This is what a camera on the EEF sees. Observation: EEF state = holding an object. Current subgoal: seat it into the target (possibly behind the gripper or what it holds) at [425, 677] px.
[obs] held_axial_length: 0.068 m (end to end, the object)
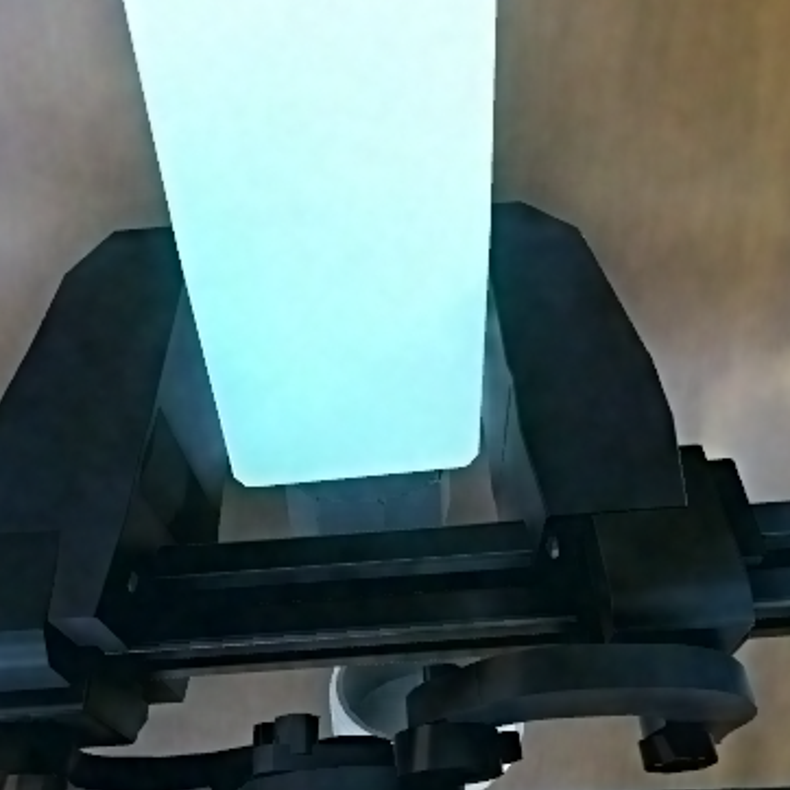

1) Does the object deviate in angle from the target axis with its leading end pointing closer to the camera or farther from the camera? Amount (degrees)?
0°
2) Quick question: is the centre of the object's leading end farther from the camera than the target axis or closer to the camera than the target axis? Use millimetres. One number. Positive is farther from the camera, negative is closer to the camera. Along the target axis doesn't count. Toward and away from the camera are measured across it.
2.9
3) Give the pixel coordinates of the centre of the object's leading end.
[371, 512]
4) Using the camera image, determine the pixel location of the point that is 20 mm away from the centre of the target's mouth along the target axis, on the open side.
[417, 553]
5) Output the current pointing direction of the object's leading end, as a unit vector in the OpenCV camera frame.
[0.08, 0.96, 0.28]
